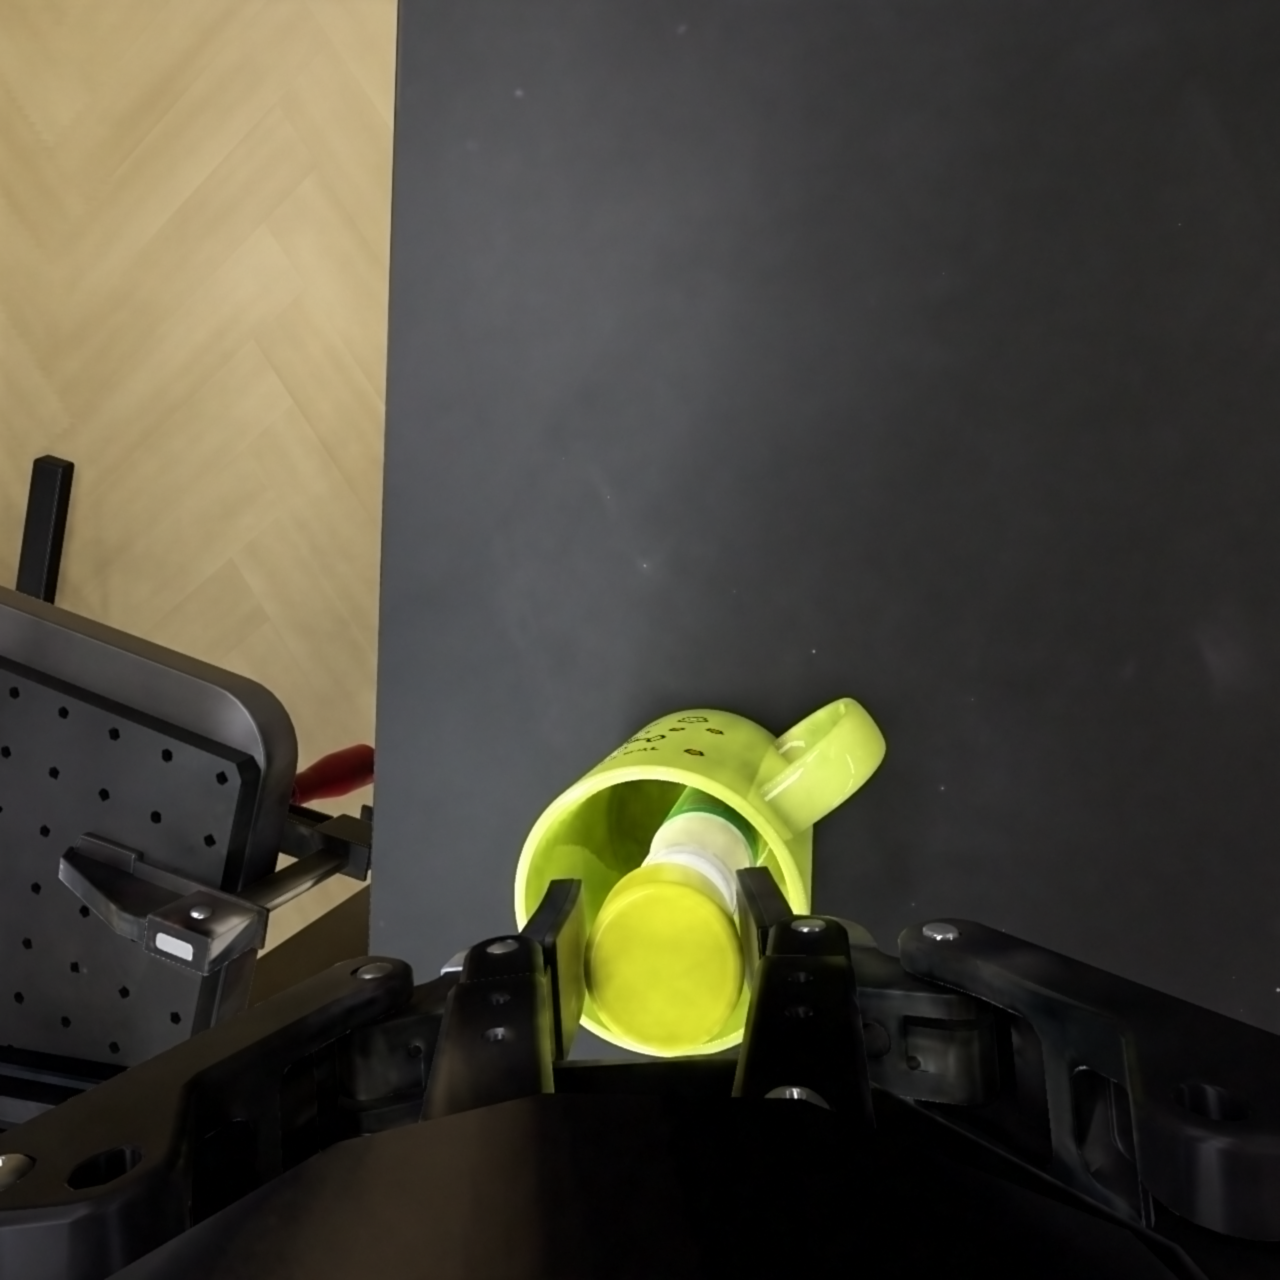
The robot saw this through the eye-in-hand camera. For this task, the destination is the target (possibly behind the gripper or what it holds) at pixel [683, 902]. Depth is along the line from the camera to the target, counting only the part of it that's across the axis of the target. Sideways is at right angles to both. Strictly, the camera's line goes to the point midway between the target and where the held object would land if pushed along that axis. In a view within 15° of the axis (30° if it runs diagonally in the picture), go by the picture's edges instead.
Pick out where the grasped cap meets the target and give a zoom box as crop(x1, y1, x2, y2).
crop(510, 820, 800, 1110)
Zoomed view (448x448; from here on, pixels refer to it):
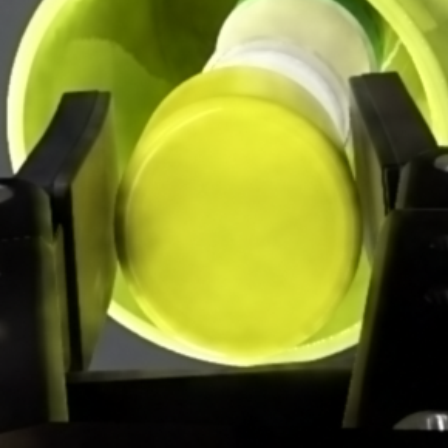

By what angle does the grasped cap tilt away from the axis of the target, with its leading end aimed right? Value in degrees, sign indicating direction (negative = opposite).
-4

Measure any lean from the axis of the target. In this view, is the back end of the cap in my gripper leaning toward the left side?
No

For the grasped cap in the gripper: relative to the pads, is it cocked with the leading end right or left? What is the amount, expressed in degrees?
0°

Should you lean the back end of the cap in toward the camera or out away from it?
away

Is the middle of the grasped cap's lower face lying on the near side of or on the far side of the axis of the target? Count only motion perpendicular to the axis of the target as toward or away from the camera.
Near side

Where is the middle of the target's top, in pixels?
(267, 127)

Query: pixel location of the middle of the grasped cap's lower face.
(241, 174)

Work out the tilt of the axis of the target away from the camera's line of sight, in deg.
27°

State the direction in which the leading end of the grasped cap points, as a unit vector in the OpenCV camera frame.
[0.05, 0.16, 0.99]

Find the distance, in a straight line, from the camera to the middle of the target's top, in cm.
20.1 cm

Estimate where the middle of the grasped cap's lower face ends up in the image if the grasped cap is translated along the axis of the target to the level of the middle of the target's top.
(268, 116)
